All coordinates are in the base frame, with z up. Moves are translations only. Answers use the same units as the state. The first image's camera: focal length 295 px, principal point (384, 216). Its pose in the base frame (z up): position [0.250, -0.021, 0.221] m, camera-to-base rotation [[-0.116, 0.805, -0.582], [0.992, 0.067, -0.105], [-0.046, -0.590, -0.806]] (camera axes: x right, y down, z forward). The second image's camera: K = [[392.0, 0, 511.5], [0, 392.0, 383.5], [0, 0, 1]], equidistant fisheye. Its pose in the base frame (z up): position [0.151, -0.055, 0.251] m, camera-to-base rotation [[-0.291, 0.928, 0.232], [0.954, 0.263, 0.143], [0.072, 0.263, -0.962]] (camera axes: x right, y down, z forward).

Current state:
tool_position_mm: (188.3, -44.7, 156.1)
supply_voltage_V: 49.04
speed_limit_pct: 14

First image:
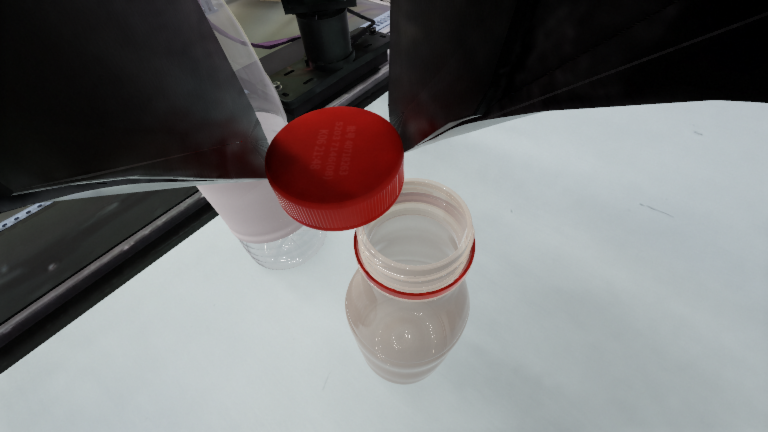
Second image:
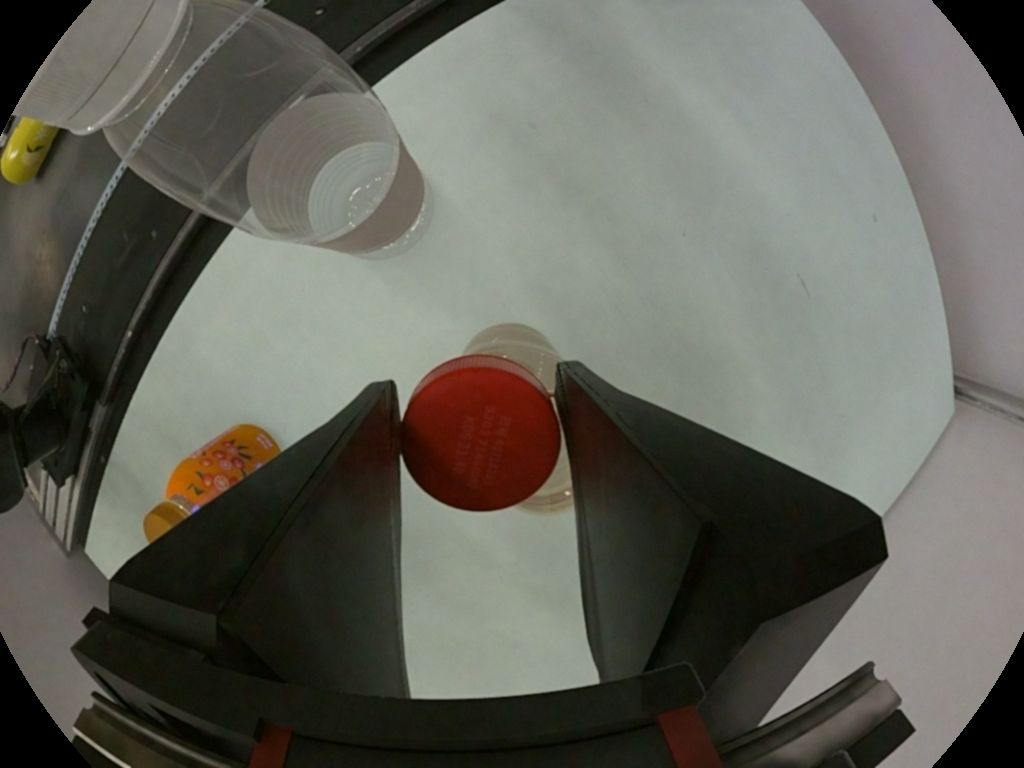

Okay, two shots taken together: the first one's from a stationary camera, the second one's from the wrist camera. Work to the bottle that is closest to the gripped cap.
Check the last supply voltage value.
49.04 V
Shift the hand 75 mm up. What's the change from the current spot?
(0.0, 0.0, 75.0)
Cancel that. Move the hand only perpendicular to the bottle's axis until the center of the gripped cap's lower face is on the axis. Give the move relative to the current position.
(9.9, 24.2, 0.0)
